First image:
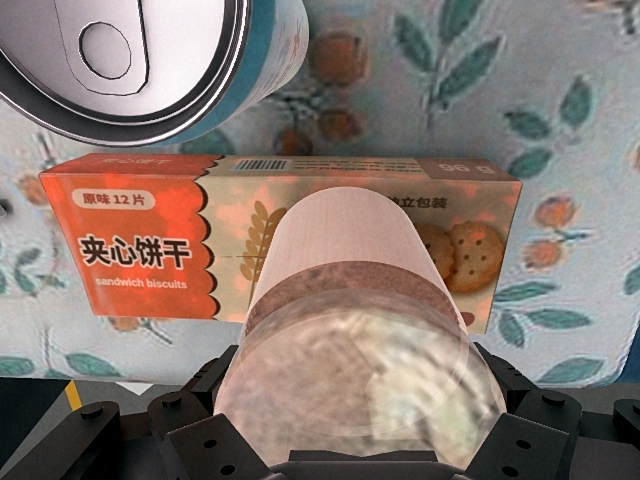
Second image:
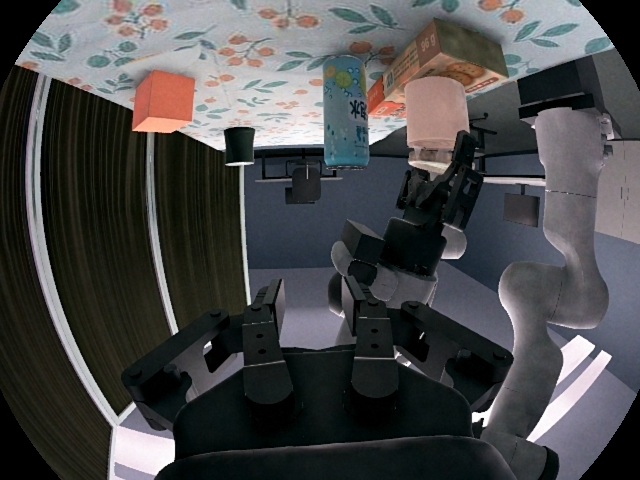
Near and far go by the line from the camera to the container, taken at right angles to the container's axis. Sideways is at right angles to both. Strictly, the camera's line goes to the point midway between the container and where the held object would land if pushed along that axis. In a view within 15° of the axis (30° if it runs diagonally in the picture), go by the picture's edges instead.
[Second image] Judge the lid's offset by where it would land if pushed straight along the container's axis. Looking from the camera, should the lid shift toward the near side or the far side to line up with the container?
Near side

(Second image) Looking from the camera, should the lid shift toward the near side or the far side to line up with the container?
Near side

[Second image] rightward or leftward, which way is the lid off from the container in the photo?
rightward

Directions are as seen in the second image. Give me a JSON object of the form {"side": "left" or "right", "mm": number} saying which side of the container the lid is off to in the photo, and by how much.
{"side": "right", "mm": 3.5}

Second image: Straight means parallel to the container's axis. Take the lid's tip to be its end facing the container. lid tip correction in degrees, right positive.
-8

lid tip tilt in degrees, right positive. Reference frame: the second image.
8

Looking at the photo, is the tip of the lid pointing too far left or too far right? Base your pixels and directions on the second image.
It's pointing too far right.
